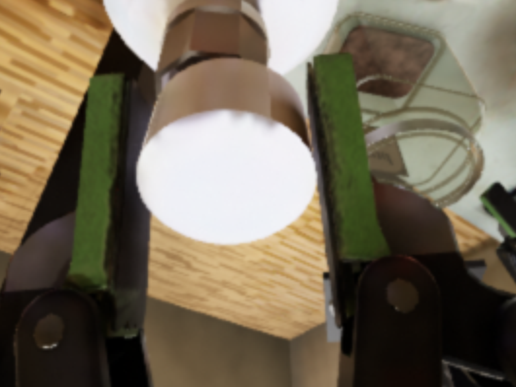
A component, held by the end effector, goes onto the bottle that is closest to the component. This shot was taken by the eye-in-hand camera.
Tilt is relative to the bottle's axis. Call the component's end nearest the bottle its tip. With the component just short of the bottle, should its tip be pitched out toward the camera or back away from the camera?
Out toward the camera

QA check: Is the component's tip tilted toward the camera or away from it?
The tip is tilted 8° away from the camera.

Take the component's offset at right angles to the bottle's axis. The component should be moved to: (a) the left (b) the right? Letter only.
a

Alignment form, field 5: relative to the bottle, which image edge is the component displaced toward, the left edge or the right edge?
Right edge
